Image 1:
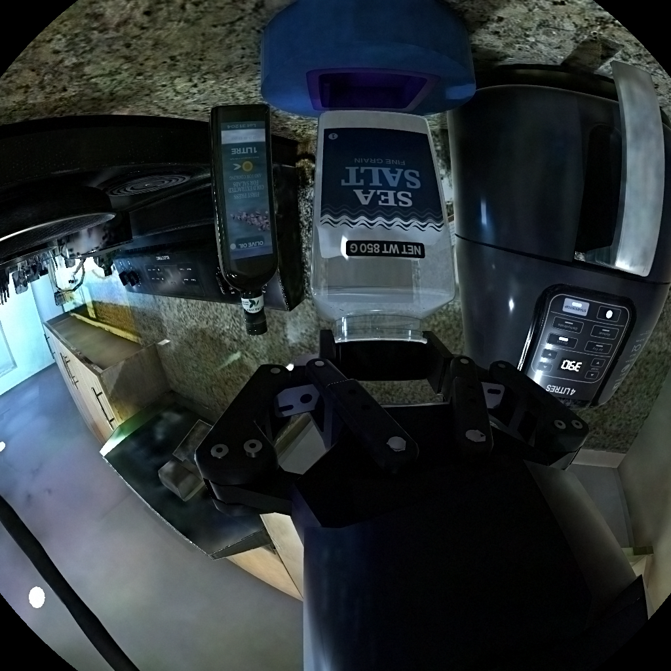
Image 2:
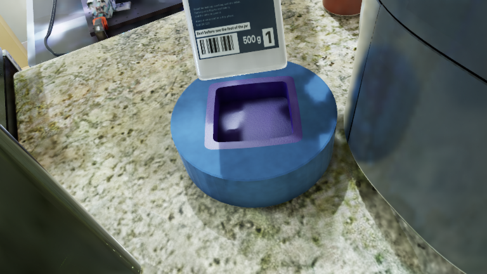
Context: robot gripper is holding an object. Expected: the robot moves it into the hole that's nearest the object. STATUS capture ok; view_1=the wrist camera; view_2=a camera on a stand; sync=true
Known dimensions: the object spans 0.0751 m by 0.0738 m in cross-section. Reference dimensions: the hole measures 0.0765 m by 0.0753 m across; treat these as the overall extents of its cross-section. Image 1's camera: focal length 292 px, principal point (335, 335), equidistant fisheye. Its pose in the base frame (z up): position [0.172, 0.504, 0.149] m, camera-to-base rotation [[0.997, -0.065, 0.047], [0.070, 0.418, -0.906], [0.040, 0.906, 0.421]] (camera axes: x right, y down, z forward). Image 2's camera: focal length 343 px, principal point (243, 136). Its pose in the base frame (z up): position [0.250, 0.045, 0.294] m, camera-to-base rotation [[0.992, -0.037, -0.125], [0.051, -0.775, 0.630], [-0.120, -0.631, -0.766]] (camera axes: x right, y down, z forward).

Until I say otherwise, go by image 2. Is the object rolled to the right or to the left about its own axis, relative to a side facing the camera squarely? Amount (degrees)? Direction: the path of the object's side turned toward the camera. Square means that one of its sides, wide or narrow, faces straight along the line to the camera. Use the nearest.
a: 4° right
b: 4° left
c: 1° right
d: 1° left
b
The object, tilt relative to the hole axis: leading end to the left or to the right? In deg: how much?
0°
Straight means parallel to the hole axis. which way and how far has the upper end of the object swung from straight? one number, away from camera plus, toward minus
+32°
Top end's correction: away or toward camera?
toward
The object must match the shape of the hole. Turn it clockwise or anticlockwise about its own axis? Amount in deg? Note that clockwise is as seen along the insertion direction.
1° clockwise
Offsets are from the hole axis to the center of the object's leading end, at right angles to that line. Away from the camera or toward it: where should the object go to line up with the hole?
Toward it
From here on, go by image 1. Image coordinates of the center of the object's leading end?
(370, 144)
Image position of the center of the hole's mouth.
(368, 92)
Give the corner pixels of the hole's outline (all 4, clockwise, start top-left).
(316, 73), (431, 77), (405, 109), (321, 108)
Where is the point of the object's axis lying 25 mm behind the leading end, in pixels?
(371, 169)
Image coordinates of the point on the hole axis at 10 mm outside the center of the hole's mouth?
(369, 103)
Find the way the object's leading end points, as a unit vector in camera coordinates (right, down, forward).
[0.01, -0.99, 0.12]
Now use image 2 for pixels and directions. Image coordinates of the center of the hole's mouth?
(251, 109)
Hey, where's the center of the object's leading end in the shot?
(244, 69)
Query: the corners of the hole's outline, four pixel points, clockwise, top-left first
(215, 87), (286, 79), (294, 136), (212, 143)
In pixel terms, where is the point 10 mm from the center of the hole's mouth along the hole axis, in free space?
(250, 102)
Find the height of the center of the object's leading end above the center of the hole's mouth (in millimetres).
46.6
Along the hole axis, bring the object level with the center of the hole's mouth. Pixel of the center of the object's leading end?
(249, 106)
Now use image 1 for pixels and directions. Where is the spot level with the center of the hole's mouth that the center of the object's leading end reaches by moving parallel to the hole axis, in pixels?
(367, 90)
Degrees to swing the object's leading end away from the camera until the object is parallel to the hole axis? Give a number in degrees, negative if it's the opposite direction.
-32
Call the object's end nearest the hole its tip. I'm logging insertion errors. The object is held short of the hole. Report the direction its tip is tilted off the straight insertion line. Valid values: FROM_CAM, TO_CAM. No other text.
FROM_CAM
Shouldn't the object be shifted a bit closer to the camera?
No
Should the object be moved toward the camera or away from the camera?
away from the camera
